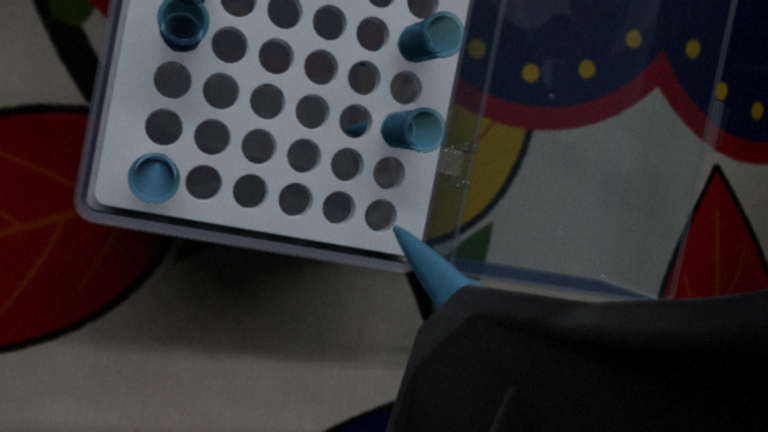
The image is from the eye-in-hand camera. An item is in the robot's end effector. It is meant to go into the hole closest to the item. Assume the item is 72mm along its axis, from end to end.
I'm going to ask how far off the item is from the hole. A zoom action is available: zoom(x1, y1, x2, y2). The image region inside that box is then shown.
zoom(320, 170, 470, 320)
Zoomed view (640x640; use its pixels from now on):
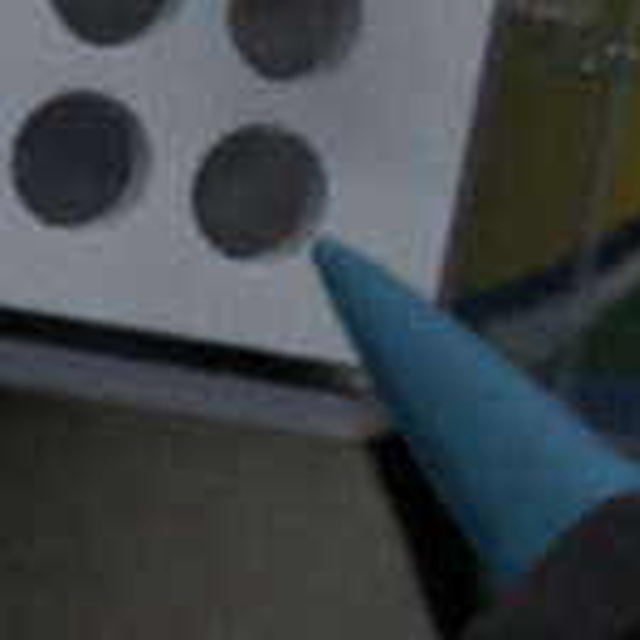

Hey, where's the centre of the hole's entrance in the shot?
(260, 197)

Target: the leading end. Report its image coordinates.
(323, 249)

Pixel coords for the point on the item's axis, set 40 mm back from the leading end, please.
(520, 474)

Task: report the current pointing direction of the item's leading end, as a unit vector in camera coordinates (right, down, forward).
[-0.18, -0.21, 0.96]

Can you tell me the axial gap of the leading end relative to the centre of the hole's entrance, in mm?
13 mm

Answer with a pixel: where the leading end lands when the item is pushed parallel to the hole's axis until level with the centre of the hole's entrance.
(256, 225)

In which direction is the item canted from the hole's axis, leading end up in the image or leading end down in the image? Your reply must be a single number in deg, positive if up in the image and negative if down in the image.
9

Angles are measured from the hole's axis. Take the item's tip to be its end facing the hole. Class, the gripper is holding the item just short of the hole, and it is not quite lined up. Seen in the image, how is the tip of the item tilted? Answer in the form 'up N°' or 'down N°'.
up 9°

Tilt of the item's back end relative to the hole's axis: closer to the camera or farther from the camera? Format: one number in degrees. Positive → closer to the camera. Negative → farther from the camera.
3

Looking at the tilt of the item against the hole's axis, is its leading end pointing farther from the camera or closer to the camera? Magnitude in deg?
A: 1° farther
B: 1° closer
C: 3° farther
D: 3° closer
C
